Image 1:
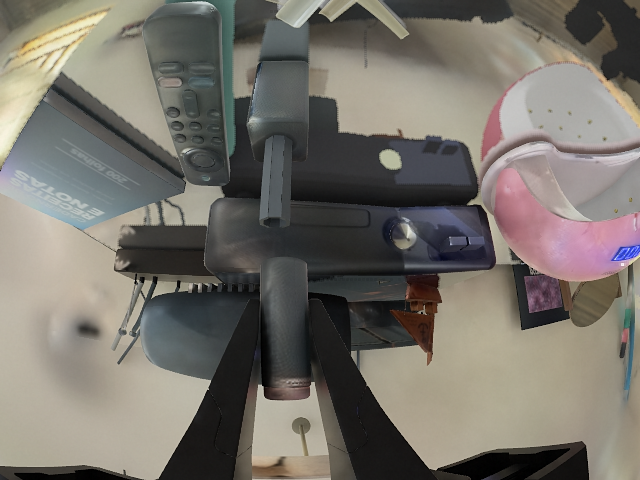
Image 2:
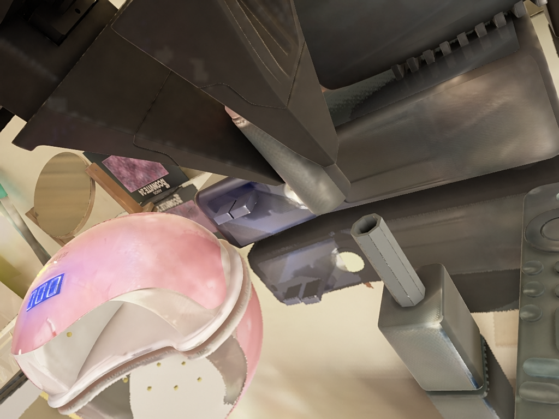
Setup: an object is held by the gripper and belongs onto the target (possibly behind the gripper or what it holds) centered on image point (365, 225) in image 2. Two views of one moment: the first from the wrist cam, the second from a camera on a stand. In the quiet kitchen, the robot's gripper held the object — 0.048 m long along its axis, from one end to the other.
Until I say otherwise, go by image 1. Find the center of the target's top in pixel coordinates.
[274, 222]
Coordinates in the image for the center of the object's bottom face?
[283, 265]
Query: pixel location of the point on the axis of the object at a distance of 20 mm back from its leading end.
[284, 319]
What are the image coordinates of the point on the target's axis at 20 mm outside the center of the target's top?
[273, 272]
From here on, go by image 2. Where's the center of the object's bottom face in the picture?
[329, 196]
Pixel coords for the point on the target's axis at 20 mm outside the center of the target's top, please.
[339, 183]
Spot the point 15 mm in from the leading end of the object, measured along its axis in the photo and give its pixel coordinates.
[305, 166]
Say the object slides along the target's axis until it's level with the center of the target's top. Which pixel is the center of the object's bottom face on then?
[354, 233]
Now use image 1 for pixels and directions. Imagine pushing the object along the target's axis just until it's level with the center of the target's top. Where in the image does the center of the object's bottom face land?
[284, 219]
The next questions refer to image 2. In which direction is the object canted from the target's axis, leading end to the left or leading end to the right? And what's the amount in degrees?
5° right
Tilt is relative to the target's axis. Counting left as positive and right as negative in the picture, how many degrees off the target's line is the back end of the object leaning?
5°
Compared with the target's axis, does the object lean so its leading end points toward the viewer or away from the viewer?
Away
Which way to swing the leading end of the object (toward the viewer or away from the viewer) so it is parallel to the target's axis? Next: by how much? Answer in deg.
6° toward
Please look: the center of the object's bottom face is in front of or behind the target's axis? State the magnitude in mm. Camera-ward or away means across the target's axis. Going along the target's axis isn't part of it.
0.8 mm in front
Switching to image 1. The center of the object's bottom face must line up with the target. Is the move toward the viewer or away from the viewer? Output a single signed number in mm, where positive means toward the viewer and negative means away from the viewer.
-3.5
